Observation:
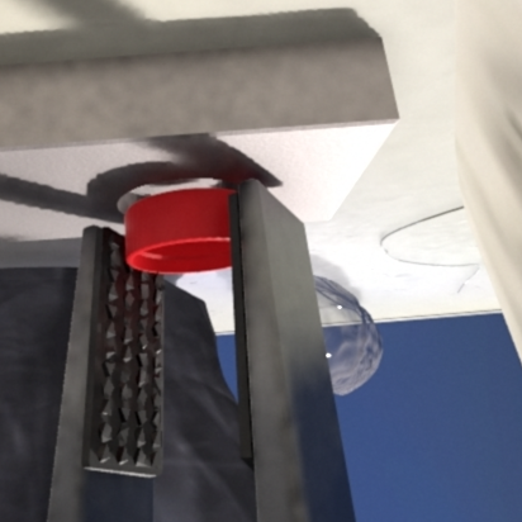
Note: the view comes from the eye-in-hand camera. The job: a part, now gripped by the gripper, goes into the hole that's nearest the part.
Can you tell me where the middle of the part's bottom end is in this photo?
x=190, y=209
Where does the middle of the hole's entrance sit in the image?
x=183, y=202
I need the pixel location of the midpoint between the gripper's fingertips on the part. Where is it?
x=192, y=228
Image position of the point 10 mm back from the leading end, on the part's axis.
x=194, y=251
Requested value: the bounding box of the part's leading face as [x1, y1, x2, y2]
[124, 185, 256, 229]
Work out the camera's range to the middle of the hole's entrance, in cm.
14.4 cm
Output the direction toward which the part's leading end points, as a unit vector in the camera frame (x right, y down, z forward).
[-0.06, -0.93, 0.36]
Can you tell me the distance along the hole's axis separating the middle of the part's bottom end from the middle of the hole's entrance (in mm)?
2.9 mm
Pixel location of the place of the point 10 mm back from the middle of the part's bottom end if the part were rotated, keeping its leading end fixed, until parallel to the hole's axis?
x=193, y=251
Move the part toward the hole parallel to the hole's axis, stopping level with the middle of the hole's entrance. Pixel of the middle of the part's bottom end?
x=189, y=197
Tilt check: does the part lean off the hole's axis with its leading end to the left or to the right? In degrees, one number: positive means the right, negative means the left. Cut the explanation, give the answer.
0
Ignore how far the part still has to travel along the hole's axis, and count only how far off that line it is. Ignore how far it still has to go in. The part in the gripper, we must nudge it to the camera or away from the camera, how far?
Away from the camera, 3.4 mm.
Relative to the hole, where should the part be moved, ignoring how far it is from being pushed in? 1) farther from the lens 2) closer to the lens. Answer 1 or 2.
1
